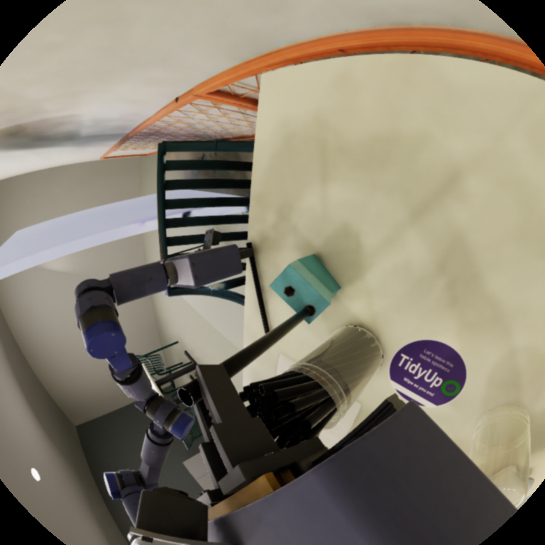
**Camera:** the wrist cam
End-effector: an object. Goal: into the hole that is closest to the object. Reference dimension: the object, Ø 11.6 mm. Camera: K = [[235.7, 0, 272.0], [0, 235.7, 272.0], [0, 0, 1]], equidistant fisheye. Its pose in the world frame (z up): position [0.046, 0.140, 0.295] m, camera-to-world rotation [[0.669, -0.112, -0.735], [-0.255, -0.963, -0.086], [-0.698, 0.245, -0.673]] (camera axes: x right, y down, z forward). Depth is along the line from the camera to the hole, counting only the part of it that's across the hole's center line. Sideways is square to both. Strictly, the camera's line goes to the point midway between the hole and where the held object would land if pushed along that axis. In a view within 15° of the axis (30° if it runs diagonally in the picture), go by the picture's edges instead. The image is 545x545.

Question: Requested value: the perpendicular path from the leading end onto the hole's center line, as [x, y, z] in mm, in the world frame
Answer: [4.6, 0.7, -2.6]

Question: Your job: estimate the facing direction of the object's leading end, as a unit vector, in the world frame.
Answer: [-0.37, -0.11, -0.92]

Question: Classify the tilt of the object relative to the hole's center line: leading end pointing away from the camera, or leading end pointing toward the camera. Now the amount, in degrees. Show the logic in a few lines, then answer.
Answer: Leading end at [305, 312]
50 mm back along its center line: [290, 324]
If it were straight, that would be at [297, 328]
The difference has a component of 0.6 px toward the camera
At about 0.88 px/mm, that's 0.6 / 0.88 = 0.7 mm
Its tail end leans asin(0.7 / 50) = 1° that way, so its leading end points away from the camera
So: Away, 1°

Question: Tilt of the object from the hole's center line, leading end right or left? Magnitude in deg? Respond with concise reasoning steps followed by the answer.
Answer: Leading end at [305, 312]
50 mm back along its center line: [290, 324]
If it were straight, that would be at [297, 328]
The difference has a component of 8.1 px left
At about 0.97 px/mm, that's 8.1 / 0.97 = 8.4 mm
Its tail end leans asin(8.4 / 50) = 10° that way, so its leading end points right
So: Right, 10°

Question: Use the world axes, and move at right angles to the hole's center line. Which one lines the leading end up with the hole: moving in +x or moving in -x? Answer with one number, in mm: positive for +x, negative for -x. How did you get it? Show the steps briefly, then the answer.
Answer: Move right ≈ 3.8 mm, along [0.70, -0.60, -0.39]
Move away from the camera ≈ -3.7 mm, along [-0.52, -0.80, 0.29]
x: 3.8 × 0.7 + -3.7 × -0.52 = 4.6 mm
So: +4.6

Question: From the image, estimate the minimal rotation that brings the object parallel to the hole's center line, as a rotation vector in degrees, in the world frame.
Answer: [6, 7, -3]

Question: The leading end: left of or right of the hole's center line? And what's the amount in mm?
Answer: Left, 3.8 mm

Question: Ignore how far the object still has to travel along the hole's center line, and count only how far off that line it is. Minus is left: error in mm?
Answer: -3.8 mm

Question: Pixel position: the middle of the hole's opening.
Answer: [309, 310]

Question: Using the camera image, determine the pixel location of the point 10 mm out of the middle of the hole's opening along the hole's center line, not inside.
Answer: [308, 313]

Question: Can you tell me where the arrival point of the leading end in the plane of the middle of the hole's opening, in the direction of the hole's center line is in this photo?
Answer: [305, 312]
